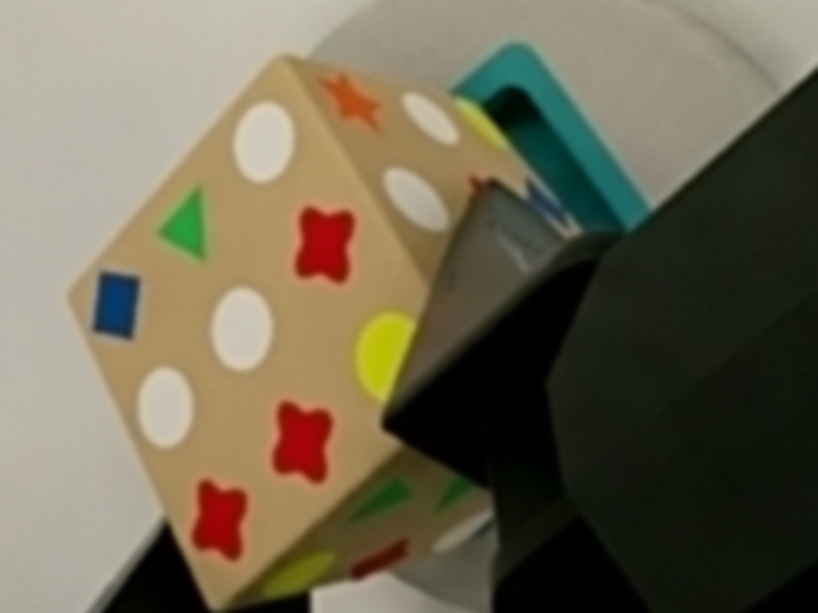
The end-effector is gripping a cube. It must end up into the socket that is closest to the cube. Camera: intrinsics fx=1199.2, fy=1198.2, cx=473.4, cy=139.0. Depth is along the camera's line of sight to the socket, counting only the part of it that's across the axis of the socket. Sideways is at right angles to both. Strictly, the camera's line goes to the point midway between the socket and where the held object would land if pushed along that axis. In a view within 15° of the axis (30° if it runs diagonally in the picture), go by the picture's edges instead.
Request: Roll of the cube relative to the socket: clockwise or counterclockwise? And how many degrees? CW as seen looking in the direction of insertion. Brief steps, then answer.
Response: Across its leading end, its midline runs from (385,209) to (561,451)
Matched to the socket, that would run from (398,196) to (546,464)
So it's rolled about 8° counterclockwise
So: 8° counterclockwise
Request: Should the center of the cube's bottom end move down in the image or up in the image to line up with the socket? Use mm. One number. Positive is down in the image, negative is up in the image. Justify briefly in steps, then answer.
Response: Leading end at (468,323), socket at (489,295)
Gap along the axis ≈ 11.2 mm
Pushed straight in, it lands at (496,312)
Its miss has a component of 18.9 px down in the image
Scale that way ≈ 5.46 px/mm
Offset = 18.9 / 5.46 = 3.5 mm
So: -3.5
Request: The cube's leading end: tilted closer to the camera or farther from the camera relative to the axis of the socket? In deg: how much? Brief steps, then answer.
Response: If it were straight, the cube would be seen about 29° from end-on
It's seen about 33° from end-on
Its back end leans 33 - 29 = 4° farther from the camera, so its leading end points closer to the camera
So: 4° closer
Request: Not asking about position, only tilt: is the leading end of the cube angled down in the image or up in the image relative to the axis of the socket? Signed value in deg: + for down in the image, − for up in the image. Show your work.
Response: Leading end at (468,323)
50 mm back along its center line: (273,329)
If it were straight, that would be at (304,384)
The difference has a component of 61.7 px up in the image
At about 7.17 px/mm, that's 61.7 / 7.17 = 8.6 mm
Its back end leans asin(8.6 / 50) = 10° that way, so its leading end points down in the image
So: +10
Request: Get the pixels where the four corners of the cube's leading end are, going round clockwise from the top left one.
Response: (478,102), (675,340), (457,552), (299,309)
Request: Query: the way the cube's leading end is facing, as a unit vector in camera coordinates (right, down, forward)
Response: [0.55, 0.11, 0.83]
